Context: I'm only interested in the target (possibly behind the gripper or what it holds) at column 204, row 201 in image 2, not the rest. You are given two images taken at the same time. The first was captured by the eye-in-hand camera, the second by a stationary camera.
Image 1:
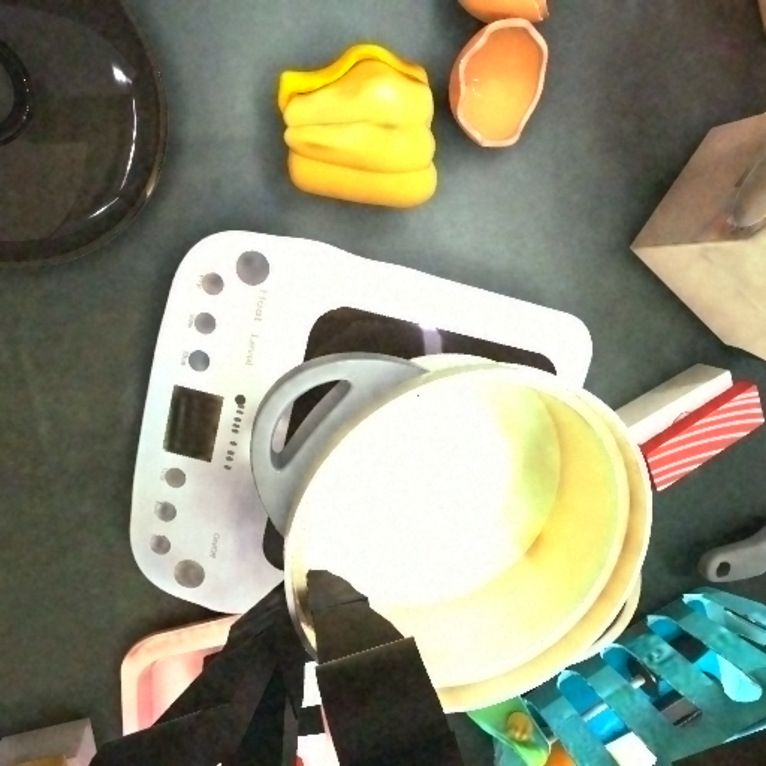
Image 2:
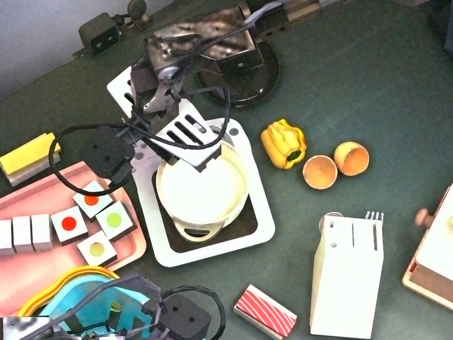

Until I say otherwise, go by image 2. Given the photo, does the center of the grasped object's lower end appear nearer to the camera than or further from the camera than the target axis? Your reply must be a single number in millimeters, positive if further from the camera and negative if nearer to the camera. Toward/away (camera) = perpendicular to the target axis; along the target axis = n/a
+1.3
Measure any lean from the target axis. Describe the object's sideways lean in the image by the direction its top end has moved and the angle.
Left, 3°
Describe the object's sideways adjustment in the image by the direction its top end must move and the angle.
Right, 3°
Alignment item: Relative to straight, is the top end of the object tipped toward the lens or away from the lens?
The top end is tipped 2° away from the lens.
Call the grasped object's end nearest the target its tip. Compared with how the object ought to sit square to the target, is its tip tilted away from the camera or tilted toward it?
Toward it
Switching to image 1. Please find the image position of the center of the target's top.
x=415, y=461
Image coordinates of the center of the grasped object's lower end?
x=426, y=474
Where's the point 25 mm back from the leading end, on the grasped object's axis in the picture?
x=447, y=505
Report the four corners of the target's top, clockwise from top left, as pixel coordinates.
x=287, y=232, x=605, y=320, x=507, y=625, x=208, y=615
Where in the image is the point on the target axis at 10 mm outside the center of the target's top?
x=423, y=470
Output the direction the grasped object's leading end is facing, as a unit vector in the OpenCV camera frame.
[-0.21, -0.26, 0.94]
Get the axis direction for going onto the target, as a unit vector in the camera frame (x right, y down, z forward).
[-0.27, -0.23, 0.93]
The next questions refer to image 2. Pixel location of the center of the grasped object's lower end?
x=204, y=196
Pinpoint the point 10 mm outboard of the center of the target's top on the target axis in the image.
x=204, y=198
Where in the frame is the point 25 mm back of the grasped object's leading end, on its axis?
x=203, y=189
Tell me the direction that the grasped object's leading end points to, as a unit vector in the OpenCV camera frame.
[0.02, 0.37, 0.93]
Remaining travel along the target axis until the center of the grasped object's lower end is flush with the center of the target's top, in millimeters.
15.6 mm
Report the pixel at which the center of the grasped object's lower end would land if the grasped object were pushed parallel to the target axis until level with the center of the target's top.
x=204, y=200
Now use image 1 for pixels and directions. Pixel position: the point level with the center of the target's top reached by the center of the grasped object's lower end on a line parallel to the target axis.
x=413, y=459
